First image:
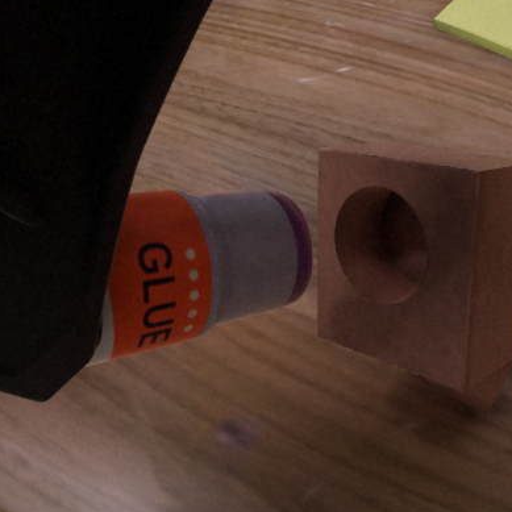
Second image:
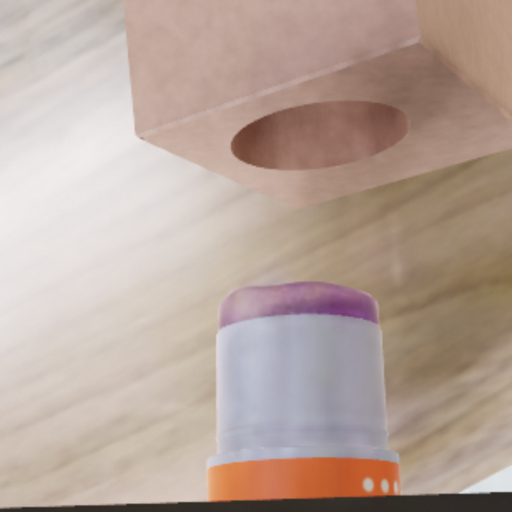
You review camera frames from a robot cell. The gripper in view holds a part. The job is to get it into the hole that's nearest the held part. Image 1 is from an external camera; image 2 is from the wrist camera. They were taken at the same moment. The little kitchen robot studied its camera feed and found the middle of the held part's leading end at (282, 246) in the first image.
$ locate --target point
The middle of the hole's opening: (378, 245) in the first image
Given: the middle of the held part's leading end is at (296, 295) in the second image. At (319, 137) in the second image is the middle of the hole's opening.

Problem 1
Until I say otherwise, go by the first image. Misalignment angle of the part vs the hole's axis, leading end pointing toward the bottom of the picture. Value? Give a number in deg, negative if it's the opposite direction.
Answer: 4.2

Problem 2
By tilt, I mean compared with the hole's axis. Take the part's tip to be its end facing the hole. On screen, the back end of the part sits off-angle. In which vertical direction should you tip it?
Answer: Down

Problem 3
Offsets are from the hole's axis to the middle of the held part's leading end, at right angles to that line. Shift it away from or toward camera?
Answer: Toward

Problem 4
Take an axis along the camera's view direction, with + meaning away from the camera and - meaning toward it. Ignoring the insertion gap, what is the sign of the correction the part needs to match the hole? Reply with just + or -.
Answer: -

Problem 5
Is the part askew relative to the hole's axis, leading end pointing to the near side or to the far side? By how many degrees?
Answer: 2.3° to the near side

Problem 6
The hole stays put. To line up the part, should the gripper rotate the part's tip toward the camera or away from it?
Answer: Rotate the tip 2.3° away from the camera.

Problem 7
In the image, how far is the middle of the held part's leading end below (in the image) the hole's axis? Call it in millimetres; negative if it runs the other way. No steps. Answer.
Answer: -5.2

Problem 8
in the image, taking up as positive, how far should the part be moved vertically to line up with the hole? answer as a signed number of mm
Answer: -5.2 mm
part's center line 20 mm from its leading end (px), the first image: (198, 260)
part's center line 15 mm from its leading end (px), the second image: (299, 395)
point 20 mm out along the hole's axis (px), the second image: (335, 263)
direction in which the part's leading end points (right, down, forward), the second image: [-0.02, -0.98, 0.22]
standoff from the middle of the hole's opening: 24.4 mm
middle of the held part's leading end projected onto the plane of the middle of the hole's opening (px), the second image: (278, 141)
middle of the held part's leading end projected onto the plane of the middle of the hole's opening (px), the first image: (360, 226)
